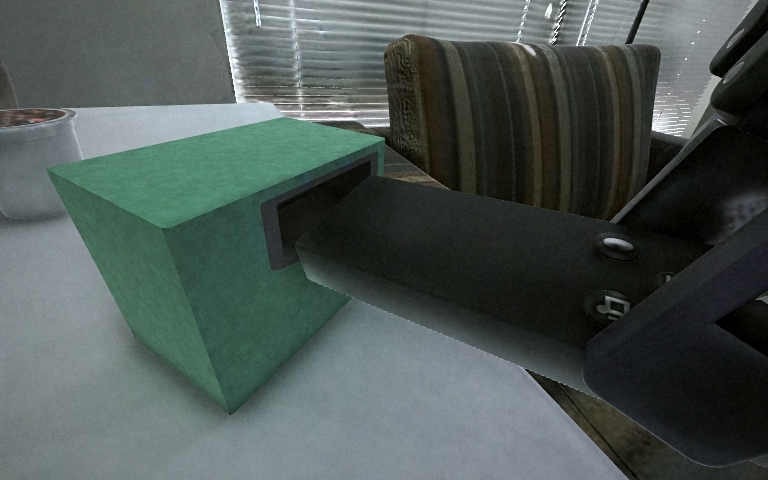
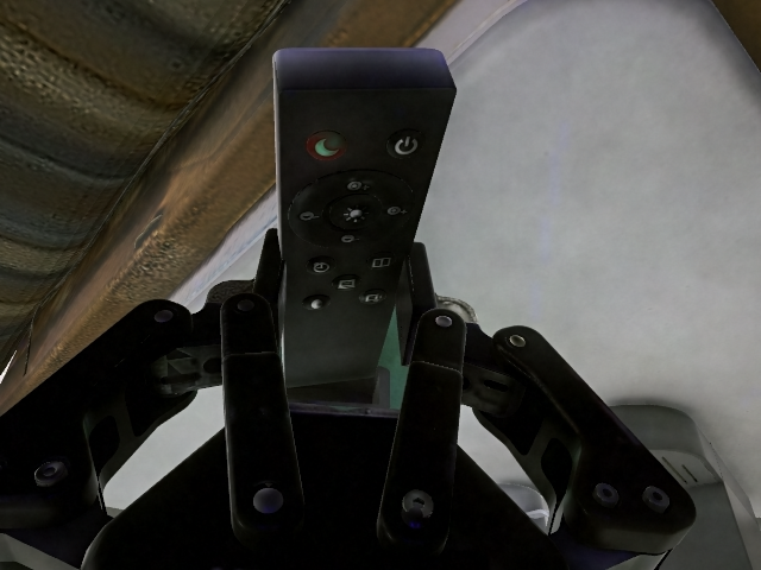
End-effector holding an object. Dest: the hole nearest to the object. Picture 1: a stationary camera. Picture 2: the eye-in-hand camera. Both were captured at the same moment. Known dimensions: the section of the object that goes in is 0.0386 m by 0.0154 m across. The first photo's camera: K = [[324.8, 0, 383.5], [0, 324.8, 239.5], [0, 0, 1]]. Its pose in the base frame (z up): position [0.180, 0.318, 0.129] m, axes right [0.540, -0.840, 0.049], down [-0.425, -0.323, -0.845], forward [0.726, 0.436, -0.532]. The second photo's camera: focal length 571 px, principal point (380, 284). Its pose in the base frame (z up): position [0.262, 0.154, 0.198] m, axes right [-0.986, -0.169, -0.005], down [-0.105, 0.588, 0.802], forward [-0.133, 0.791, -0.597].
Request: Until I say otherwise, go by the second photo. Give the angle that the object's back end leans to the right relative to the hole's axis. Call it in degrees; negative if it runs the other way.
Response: 0

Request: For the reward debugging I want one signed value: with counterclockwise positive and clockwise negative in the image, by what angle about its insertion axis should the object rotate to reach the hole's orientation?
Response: -11°

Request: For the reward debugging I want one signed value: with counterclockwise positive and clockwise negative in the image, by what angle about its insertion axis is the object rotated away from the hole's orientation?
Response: 11°

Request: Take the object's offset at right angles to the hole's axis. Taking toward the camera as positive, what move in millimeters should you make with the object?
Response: 7 mm

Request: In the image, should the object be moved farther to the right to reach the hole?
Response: Yes

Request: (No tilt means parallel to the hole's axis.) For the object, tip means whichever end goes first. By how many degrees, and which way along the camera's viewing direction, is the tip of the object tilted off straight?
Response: 3° away from the camera

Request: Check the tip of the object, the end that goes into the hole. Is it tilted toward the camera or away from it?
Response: Away from it

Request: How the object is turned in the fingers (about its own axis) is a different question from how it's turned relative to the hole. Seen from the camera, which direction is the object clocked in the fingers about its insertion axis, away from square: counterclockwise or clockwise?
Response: counterclockwise

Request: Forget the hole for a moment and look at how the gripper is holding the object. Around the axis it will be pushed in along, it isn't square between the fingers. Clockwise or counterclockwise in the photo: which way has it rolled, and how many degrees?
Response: counterclockwise, 12 degrees
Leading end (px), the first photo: (340, 224)
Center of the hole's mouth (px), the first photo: (332, 206)
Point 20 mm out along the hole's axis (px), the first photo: (391, 226)
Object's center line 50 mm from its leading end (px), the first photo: (505, 274)
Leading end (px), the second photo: (328, 367)
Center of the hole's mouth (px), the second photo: (332, 382)
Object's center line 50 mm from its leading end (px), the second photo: (335, 307)
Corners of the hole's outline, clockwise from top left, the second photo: (286, 361), (379, 367), (379, 404), (282, 398)
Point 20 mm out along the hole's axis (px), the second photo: (335, 360)
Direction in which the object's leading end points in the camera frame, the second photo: [-0.13, 0.55, 0.83]
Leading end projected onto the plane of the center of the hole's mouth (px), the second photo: (328, 368)
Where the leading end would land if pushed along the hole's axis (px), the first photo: (337, 223)
